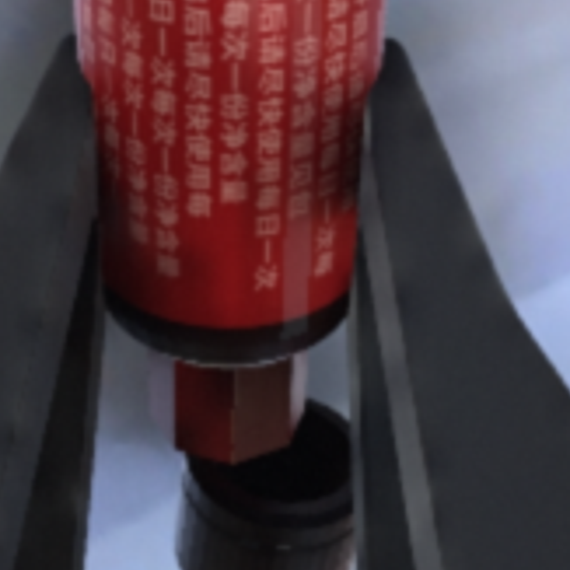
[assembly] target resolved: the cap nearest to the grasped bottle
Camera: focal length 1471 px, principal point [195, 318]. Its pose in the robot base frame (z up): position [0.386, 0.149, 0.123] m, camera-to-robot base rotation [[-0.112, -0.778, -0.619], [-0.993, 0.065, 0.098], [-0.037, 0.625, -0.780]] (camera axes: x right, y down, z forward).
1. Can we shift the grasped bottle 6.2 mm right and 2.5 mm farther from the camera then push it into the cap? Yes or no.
No. Tilt the grasped bottle's back end 6.8° right, pivoting on its leading end. Then make that move, and slide it straight in.
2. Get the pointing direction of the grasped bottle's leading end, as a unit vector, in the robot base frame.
[-0.99, 0.11, 0.01]
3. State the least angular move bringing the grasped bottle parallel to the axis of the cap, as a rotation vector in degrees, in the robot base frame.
[0, -1, -7]
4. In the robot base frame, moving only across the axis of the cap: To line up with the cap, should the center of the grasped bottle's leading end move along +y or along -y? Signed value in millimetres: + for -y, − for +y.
+6.3
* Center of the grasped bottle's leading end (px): [227, 410]
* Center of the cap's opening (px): [282, 450]
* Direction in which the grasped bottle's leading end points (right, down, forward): [0.01, 0.79, 0.62]
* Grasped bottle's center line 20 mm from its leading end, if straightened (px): [254, 249]
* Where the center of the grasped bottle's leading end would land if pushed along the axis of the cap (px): [219, 455]
